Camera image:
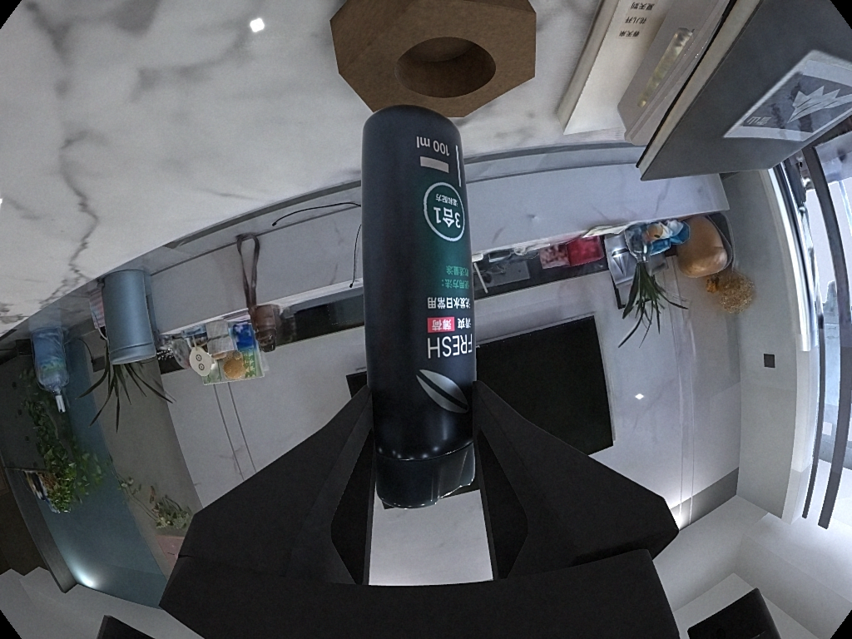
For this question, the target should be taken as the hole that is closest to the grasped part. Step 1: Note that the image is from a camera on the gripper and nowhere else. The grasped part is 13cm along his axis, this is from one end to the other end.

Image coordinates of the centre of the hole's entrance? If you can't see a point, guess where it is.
(447, 70)

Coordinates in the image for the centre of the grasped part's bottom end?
(412, 125)

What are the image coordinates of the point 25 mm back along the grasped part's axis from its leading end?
(415, 186)

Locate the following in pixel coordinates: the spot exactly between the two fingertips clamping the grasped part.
(423, 397)

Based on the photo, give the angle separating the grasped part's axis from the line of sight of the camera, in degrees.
58.4

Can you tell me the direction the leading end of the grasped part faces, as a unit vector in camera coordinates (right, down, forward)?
[-0.04, -1.00, 0.00]

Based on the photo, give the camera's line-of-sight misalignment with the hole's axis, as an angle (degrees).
52.2

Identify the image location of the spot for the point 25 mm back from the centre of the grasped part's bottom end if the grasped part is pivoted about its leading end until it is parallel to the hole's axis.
(428, 184)

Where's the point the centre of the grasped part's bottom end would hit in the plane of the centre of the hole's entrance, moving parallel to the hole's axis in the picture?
(401, 85)

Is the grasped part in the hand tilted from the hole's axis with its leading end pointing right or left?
Right

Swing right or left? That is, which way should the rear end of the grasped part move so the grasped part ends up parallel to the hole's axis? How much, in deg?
10.3° right

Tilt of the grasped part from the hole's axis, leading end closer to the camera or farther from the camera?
Farther

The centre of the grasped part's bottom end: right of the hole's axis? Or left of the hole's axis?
Left

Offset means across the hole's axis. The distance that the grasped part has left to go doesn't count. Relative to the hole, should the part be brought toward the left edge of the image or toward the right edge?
It should be brought toward the right edge.
